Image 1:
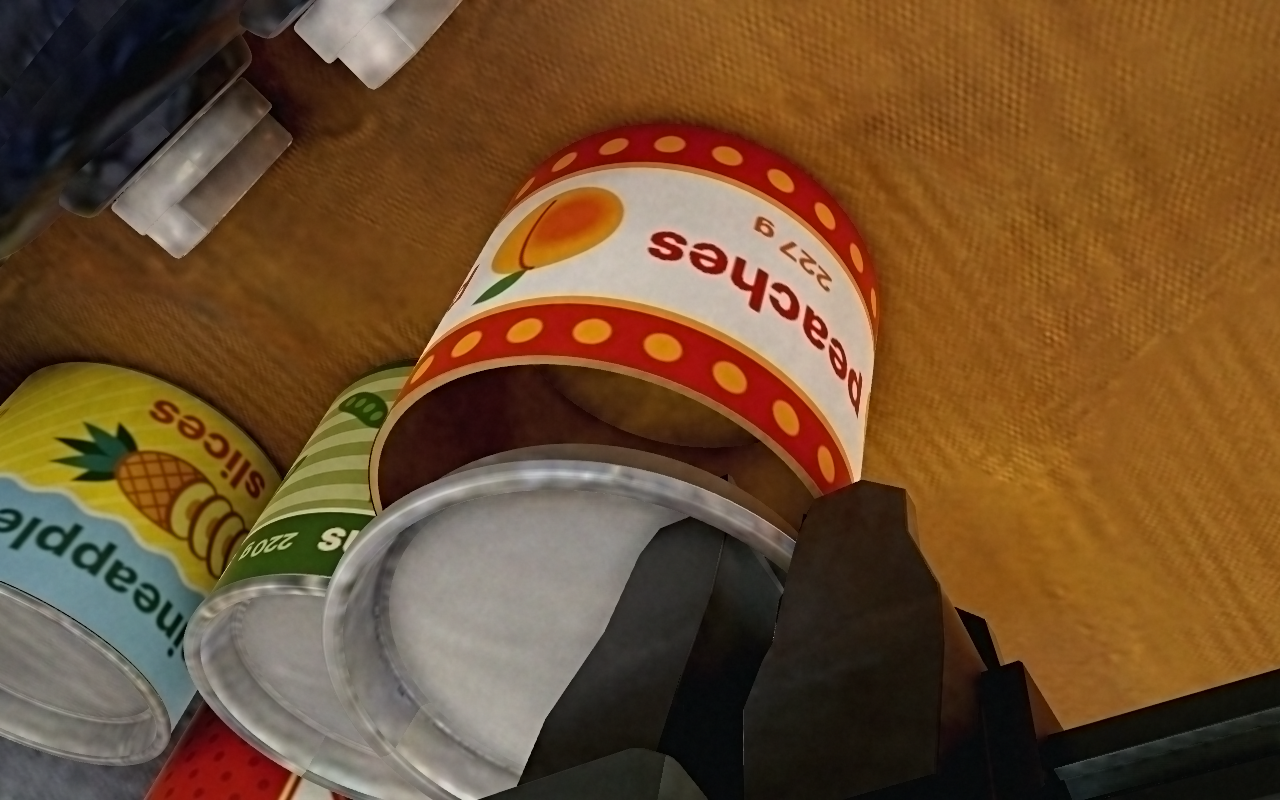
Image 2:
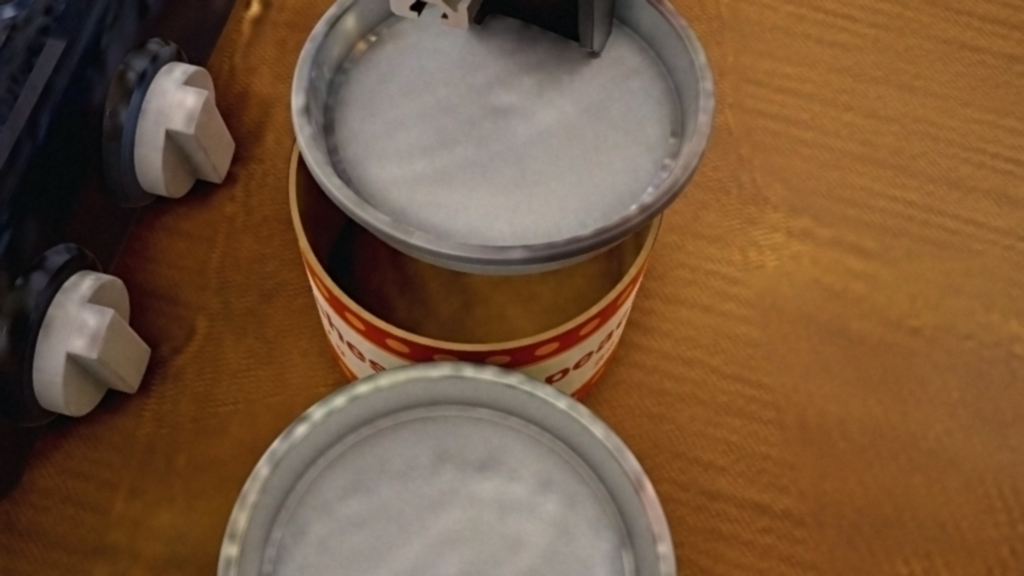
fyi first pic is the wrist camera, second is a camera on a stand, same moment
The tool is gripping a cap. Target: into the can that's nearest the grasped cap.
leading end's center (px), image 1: (606, 637)
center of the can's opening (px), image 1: (600, 542)
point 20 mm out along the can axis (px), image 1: (557, 668)
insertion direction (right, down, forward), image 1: [0.24, -0.67, 0.70]
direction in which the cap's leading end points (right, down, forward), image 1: [0.15, -0.56, 0.82]
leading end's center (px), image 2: (503, 123)
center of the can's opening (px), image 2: (477, 175)
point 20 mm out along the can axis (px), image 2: (478, 115)
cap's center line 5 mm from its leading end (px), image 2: (503, 103)
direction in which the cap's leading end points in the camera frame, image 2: [-0.02, 0.54, 0.84]
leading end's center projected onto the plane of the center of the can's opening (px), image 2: (501, 164)
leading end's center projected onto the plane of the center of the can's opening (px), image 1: (633, 551)
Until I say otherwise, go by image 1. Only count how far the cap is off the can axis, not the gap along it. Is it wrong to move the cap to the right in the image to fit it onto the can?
Yes
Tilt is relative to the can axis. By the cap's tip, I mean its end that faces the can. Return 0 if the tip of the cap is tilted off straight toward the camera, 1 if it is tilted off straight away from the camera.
1
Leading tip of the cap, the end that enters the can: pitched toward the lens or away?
Away
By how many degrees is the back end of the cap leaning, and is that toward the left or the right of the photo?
2.9°, toward the right.
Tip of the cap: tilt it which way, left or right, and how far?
2.9° to the right
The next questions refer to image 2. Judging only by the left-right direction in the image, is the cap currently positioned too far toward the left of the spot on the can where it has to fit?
No
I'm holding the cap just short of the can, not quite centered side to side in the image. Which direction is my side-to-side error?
Rightward.
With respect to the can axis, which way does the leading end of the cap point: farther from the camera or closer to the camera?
closer
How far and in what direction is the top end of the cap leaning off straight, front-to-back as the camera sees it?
10.1° away from the camera
